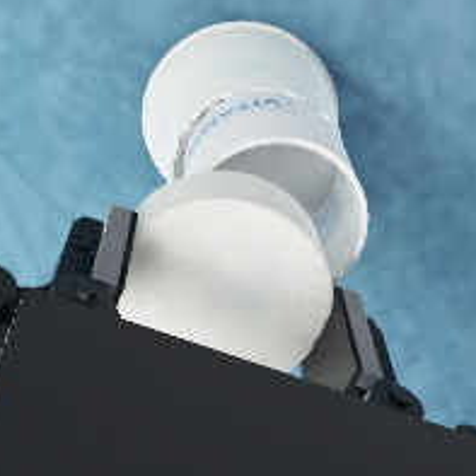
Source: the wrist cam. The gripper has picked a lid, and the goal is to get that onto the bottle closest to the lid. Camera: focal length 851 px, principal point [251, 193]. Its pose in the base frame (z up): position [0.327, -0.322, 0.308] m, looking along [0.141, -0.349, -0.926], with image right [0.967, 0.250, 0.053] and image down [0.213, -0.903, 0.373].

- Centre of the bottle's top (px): [275, 225]
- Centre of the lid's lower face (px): [219, 263]
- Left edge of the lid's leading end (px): [118, 274]
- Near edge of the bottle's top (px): [266, 136]
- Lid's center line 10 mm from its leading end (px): [220, 283]
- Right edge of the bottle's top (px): [368, 214]
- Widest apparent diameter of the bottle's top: 186 px
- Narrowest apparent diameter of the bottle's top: 169 px
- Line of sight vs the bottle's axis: 24°
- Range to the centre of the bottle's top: 22.2 cm
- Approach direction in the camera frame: [-0.05, -0.37, 0.93]
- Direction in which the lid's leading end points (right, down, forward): [-0.05, -0.42, 0.90]
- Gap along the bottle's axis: 3.0 mm
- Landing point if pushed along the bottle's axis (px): [219, 258]
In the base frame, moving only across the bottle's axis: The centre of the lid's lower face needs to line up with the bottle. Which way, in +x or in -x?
+x
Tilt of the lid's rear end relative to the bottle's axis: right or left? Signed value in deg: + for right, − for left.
-1
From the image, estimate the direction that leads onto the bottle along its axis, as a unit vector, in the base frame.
[0.00, 0.00, -1.00]
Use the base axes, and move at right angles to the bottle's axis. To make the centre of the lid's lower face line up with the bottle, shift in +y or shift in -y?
+y
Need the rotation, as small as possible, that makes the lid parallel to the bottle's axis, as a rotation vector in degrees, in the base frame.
[-3, 0, 0]
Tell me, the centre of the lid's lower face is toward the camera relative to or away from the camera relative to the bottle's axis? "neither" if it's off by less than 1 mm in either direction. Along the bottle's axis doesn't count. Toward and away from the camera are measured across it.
Away
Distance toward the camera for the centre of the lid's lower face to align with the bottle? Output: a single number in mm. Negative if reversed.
7.7
